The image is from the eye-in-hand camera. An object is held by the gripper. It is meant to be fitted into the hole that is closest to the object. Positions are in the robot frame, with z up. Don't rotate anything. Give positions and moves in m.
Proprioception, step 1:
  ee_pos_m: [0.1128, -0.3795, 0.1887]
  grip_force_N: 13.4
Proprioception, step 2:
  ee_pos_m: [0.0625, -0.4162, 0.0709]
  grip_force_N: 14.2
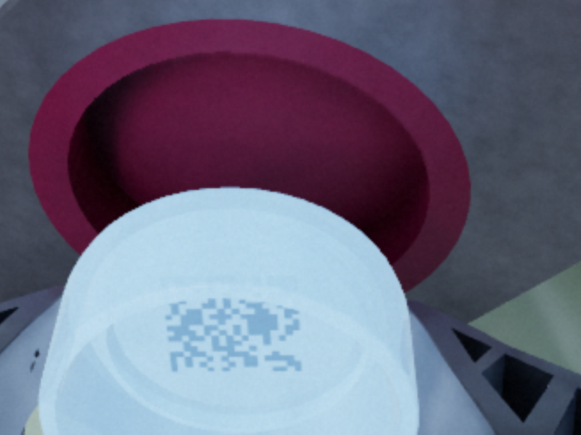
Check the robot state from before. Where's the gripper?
[0.0625, -0.4162, 0.0709]
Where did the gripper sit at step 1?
[0.1128, -0.3795, 0.1887]
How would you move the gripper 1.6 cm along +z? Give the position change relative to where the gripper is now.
[0.0000, 0.0000, 0.0160]
